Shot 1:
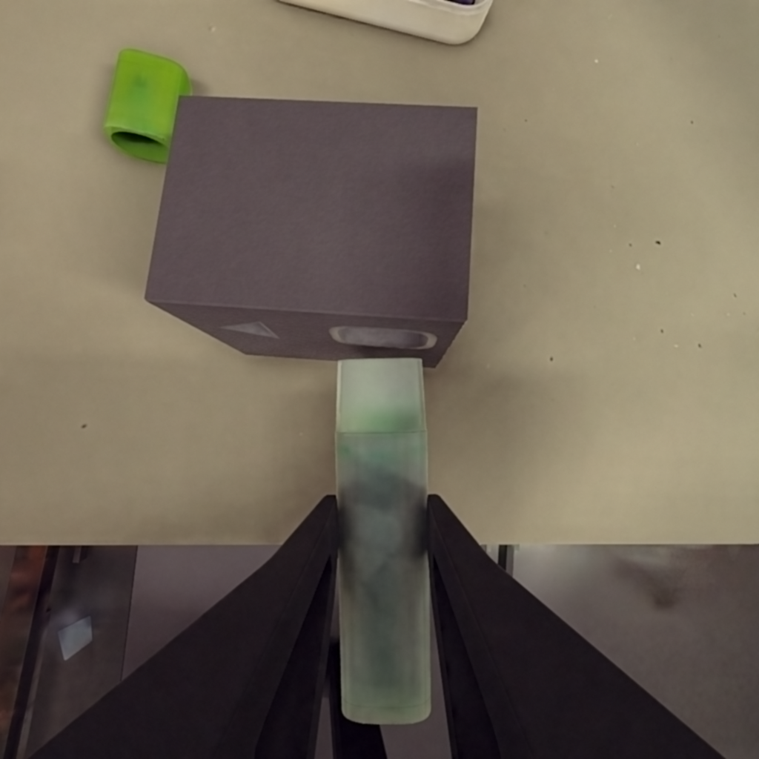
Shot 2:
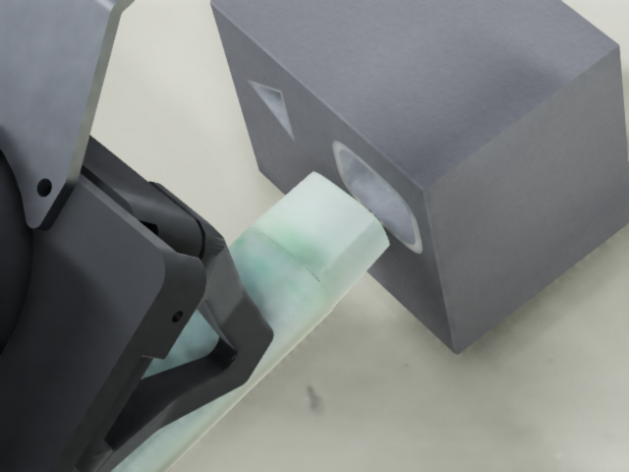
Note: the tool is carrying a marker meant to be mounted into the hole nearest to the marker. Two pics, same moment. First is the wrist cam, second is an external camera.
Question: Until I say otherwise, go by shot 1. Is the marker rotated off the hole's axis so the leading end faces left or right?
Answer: Left
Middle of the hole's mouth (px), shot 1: [383, 338]
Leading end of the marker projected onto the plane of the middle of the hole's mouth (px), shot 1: [381, 336]
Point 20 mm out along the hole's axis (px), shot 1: [377, 404]
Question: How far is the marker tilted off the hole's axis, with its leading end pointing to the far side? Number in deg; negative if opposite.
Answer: -6
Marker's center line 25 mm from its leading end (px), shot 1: [381, 445]
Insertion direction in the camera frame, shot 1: [0.08, -0.99, 0.14]
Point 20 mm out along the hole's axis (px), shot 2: [311, 245]
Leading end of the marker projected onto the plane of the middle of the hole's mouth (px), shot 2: [375, 190]
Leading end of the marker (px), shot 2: [350, 208]
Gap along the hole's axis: 7.3 mm
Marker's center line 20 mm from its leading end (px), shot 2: [291, 267]
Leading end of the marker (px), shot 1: [379, 360]
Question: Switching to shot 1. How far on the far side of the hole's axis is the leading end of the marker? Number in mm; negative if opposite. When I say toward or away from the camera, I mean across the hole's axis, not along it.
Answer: -2.2
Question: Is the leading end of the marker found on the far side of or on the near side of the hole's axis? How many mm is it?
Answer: Near side, 2.2 mm
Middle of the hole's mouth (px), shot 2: [377, 197]
